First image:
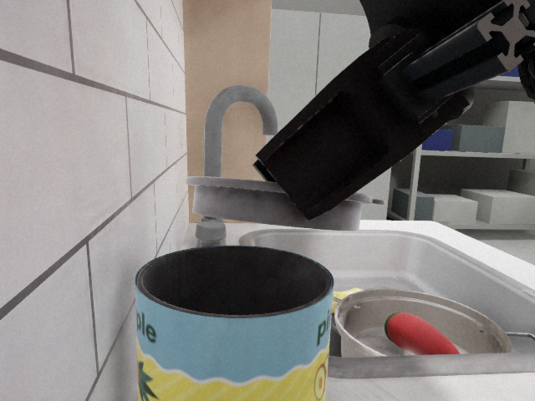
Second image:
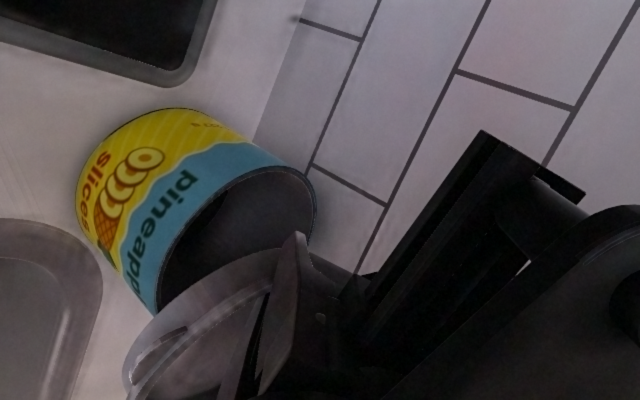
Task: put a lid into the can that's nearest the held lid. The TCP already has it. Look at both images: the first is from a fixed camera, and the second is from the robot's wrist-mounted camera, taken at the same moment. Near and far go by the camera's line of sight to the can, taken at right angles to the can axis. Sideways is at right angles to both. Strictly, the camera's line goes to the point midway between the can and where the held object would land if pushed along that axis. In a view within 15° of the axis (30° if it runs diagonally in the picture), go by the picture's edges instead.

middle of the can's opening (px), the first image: [236, 273]
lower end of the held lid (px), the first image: [275, 220]
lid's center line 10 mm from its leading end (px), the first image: [278, 193]
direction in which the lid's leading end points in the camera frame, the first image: [-0.11, 0.99, 0.00]
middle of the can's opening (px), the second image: [247, 256]
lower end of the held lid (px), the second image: [232, 326]
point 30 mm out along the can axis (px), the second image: [315, 313]
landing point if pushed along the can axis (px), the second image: [200, 294]
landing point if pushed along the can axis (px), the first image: [273, 261]
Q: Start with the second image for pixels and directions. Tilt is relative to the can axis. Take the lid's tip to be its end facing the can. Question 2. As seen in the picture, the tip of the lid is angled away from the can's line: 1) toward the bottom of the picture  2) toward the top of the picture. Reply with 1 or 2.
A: 2
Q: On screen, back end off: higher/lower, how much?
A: Lower, 11.1°
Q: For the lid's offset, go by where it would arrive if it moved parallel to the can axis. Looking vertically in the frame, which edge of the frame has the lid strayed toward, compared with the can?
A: The bottom edge
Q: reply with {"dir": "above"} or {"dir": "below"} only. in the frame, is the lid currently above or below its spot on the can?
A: {"dir": "below"}
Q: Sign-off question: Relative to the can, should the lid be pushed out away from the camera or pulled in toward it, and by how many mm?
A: Out away from the camera, 4.6 mm
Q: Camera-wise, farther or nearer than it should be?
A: Nearer
